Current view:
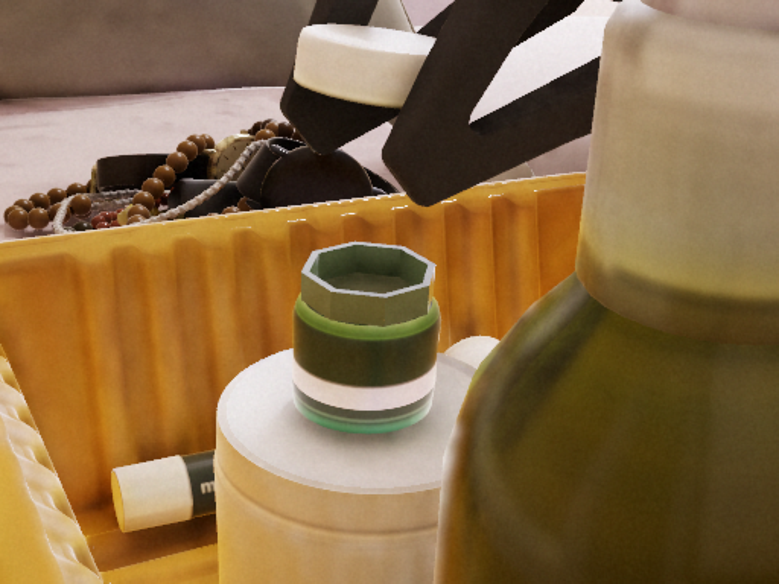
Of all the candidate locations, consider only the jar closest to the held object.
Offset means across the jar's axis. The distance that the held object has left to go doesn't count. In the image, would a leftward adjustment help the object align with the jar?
Yes
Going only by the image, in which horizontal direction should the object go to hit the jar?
Leftward
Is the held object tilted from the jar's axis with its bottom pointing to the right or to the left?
left
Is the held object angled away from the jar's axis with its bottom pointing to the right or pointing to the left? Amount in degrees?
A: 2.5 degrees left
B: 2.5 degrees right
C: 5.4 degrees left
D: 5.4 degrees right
C
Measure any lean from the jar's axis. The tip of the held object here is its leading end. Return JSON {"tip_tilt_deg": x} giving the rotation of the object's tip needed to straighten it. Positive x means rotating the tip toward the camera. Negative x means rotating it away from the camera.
{"tip_tilt_deg": -4.5}
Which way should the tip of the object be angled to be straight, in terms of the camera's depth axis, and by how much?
Away from the camera, 4.5°
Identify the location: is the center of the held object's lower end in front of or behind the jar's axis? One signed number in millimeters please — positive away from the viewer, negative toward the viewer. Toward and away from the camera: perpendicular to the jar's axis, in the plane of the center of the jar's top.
3
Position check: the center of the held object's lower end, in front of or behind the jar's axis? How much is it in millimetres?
3 mm behind
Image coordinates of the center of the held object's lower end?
[379, 91]
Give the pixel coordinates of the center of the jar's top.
[369, 267]
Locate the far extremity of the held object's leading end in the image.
[379, 75]
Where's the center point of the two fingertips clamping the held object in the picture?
[347, 156]
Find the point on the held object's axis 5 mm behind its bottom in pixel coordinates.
[383, 64]
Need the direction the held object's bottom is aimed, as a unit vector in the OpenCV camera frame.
[-0.13, 0.93, 0.36]
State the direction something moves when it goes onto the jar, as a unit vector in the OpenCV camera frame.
[-0.04, 0.90, 0.43]
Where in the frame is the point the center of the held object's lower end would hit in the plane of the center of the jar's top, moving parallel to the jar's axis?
[373, 261]
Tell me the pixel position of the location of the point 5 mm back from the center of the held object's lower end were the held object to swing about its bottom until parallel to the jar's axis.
[380, 64]
